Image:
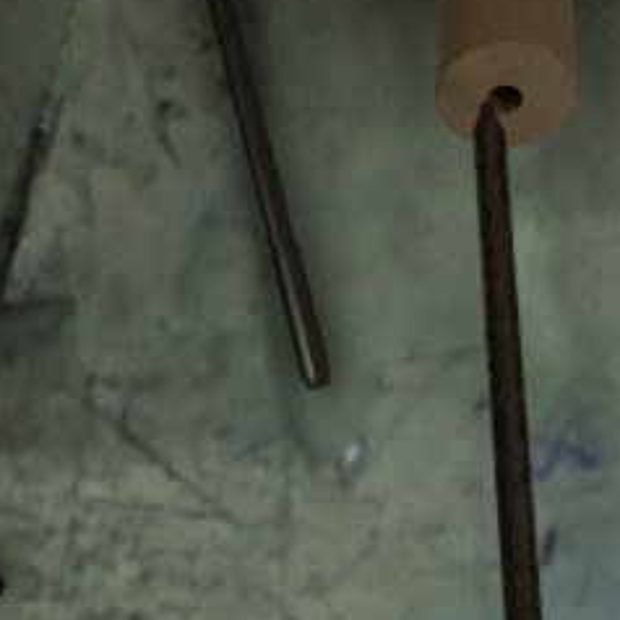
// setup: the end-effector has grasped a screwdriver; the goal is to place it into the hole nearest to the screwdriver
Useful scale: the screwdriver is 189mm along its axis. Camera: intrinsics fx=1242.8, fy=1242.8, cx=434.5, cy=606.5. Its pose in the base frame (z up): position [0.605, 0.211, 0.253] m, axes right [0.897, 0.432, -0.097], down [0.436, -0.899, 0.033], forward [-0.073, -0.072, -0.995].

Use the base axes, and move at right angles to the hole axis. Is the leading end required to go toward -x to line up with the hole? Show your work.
Move to the right ≈ 2.8 mm, along [0.90, 0.44, -0.05]
Move further from the camera ≈ 4.4 mm, along [0.13, -0.37, -0.92]
x: 2.8 × 0.9 + 4.4 × 0.13 = 3.1 mm
Answer: no
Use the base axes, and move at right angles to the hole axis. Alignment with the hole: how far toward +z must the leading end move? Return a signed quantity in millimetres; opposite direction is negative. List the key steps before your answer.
Move to the right ≈ 2.8 mm, along [0.90, 0.44, -0.05]
Move further from the camera ≈ 4.4 mm, along [0.13, -0.37, -0.92]
z: 2.8 × -0.05 + 4.4 × -0.92 = -4.2 mm
Answer: -4.2
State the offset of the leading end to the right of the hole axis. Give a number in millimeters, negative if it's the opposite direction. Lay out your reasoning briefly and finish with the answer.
Leading end at (486, 104), hole at (504, 99)
Gap along the axis ≈ 5.0 mm
Pushed straight in, it lands at (486, 78)
Its miss has a component of 18.2 px to the left
Scale that way ≈ 6.44 px/mm
Offset = 18.2 / 6.44 = 2.8 mm
Answer: -2.8
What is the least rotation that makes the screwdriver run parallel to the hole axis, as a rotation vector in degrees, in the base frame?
[1, -1, -3]
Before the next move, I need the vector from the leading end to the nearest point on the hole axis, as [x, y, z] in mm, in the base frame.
[3.1, -0.4, -4.2]
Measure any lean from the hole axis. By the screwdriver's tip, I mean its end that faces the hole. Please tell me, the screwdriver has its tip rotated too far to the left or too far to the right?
Too far to the left.
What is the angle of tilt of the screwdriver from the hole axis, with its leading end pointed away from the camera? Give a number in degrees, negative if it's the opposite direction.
1
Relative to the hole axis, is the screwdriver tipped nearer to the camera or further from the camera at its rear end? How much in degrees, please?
nearer, 1°
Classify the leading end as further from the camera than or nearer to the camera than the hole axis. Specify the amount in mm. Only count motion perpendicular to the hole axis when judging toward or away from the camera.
nearer, 4.4 mm
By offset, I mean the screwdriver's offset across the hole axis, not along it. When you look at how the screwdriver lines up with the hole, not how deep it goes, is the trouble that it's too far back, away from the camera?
No
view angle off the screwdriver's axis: 46°
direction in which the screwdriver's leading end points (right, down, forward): [-0.04, -0.93, 0.38]
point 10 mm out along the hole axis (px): (505, 150)
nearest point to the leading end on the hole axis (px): (504, 124)
